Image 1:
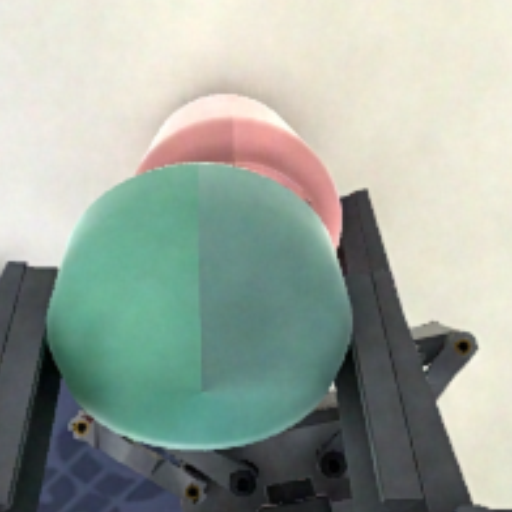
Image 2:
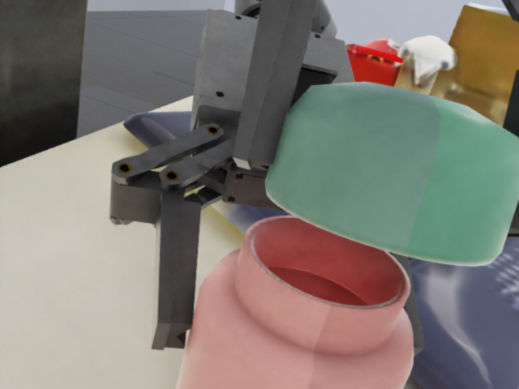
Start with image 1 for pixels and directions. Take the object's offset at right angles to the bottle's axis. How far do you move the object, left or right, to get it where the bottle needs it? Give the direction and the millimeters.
10 mm right
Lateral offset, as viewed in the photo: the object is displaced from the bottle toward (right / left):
Left
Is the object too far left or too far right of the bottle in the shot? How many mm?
Left, 10 mm
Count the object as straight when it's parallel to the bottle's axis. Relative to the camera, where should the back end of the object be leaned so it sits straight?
Toward the camera
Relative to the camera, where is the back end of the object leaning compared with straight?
Away from the camera
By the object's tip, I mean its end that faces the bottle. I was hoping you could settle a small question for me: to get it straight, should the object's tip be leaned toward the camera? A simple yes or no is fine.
No
